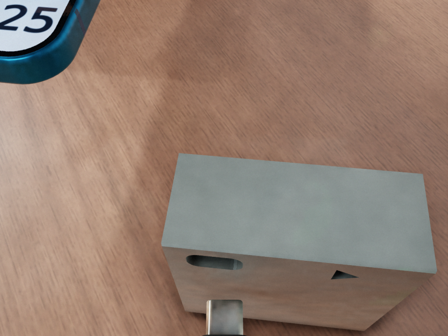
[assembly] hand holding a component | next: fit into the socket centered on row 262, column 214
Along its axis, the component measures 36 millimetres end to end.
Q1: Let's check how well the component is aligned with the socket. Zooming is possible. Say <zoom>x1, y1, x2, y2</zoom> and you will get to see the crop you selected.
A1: <zoom>170, 216, 290, 336</zoom>
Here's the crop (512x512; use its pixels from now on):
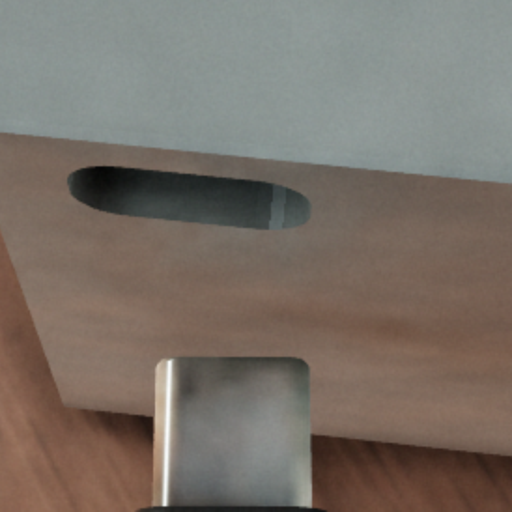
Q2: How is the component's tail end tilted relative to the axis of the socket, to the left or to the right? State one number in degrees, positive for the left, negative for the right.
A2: -6
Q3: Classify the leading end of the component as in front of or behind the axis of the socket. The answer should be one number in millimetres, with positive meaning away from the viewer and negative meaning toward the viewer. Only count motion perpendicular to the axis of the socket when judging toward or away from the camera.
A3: 14
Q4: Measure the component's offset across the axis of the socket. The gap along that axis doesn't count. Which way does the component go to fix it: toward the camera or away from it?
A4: Toward the camera, 14 mm.
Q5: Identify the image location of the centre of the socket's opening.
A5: (189, 198)
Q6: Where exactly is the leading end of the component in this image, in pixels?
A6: (232, 361)
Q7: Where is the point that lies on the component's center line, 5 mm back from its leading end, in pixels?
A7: (232, 457)
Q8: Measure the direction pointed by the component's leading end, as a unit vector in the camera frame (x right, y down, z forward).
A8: [0.01, -0.85, 0.53]
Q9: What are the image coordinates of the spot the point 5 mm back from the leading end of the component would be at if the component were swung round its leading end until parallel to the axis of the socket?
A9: (222, 456)
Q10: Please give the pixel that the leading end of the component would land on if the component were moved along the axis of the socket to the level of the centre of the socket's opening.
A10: (240, 290)
